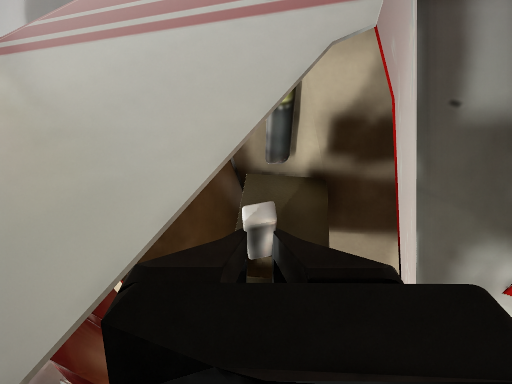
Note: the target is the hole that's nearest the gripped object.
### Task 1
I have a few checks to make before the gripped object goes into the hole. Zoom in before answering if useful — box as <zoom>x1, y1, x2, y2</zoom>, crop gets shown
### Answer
<zoom>190, 170, 310, 290</zoom>
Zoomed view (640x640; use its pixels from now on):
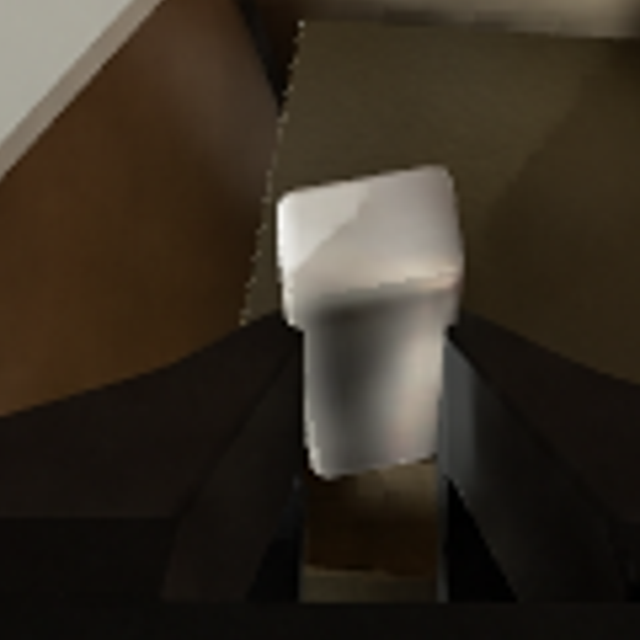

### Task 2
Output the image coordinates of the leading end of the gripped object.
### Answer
(365, 425)

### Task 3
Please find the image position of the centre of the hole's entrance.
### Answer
(364, 513)

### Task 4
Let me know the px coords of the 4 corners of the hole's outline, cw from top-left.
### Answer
(297, 451), (447, 464), (436, 578), (278, 564)

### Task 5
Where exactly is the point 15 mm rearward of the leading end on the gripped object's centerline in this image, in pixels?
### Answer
(364, 321)

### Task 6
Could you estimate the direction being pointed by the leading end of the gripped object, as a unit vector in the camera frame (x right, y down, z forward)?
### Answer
[0.01, 0.62, 0.78]

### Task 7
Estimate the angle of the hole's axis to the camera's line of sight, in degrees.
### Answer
34.1

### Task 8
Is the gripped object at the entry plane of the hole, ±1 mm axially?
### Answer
No

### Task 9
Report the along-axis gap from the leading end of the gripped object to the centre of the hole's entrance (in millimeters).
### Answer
7.2

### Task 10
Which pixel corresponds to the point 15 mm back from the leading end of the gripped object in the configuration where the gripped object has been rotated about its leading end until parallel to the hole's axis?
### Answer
(362, 302)

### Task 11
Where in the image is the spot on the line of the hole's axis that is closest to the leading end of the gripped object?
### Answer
(363, 460)

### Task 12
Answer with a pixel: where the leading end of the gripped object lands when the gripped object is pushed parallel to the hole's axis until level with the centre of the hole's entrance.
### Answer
(366, 479)

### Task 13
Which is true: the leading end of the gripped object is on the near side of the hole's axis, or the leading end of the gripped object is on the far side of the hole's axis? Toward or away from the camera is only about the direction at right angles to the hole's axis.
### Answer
Far side

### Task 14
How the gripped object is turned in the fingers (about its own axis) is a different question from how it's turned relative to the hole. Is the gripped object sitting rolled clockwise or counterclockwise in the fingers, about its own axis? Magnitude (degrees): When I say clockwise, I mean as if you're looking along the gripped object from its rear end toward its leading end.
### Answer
6.2° counterclockwise

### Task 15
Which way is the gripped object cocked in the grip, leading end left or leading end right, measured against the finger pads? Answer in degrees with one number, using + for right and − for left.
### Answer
0.8

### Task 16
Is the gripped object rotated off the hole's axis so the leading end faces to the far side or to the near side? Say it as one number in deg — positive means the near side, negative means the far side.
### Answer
-6.7

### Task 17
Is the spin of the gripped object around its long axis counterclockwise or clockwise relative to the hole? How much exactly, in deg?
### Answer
12.2° counterclockwise
